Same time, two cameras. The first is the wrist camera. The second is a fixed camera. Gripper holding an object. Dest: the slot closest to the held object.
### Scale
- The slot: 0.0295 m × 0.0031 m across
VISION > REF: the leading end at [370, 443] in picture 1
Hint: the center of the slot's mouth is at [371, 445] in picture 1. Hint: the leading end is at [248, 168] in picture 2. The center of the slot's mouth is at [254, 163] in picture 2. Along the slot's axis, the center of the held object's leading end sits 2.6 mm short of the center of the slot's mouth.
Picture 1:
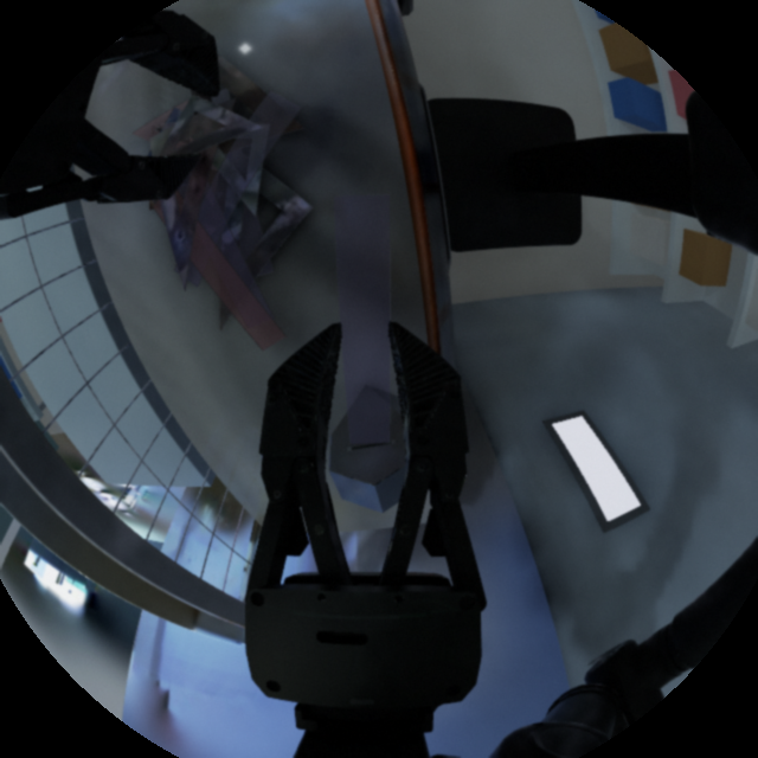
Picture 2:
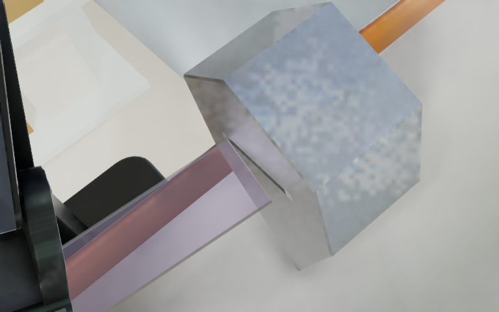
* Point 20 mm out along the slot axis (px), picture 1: [366, 425]
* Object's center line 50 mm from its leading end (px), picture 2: [106, 262]
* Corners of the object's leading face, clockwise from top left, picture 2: [226, 138], [271, 199], [272, 202], [228, 141]
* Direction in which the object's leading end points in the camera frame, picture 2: [0.83, -0.55, 0.08]
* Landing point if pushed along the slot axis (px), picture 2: [255, 163]
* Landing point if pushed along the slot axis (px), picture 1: [370, 446]

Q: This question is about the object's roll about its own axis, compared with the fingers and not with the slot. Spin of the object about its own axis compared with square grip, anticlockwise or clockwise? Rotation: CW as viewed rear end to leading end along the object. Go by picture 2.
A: Anticlockwise

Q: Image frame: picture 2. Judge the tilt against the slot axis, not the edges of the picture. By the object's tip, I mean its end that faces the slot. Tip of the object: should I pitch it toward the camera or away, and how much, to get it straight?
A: Away, 8°

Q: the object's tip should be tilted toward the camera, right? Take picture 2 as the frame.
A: no
